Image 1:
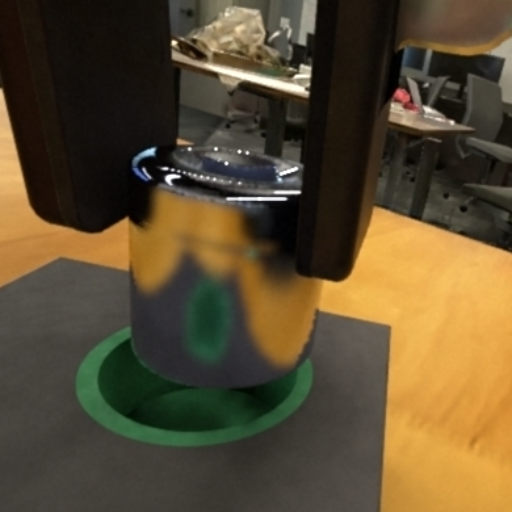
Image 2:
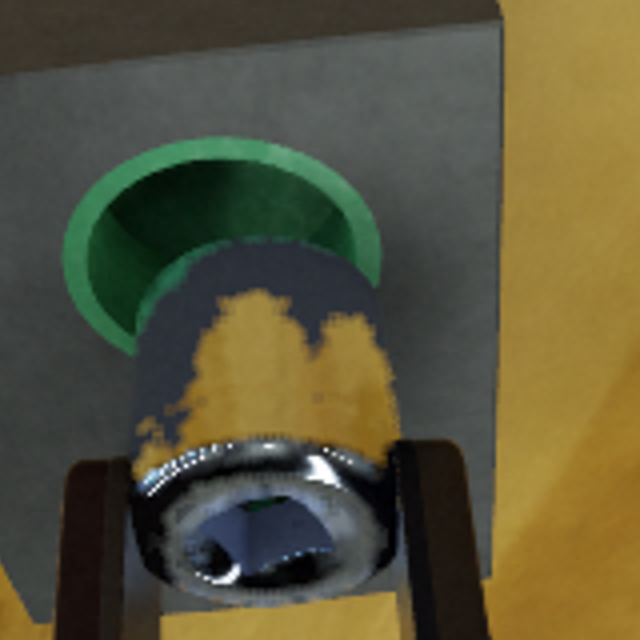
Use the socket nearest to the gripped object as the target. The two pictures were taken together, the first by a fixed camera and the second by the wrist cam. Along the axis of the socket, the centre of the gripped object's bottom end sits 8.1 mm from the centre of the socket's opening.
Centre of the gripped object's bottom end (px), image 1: (229, 337)
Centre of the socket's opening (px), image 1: (206, 366)
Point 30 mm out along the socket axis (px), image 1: (219, 200)
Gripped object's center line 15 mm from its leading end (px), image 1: (235, 252)
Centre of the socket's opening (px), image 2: (222, 267)
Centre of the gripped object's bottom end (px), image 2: (260, 327)
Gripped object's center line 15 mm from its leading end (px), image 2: (263, 433)
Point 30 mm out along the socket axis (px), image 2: (227, 481)
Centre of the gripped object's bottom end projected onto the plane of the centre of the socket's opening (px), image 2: (258, 276)
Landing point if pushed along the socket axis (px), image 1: (225, 377)

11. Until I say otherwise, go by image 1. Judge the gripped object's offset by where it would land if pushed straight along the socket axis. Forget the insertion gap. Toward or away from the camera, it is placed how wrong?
Too much toward the camera

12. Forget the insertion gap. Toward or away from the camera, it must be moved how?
Away from the camera

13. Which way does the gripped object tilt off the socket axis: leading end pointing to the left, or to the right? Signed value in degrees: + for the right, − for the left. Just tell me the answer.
1.0

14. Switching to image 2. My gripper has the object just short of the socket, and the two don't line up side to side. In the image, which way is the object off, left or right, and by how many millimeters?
Right, 4.1 mm

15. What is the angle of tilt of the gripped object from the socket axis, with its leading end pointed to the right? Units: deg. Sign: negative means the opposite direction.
1.2
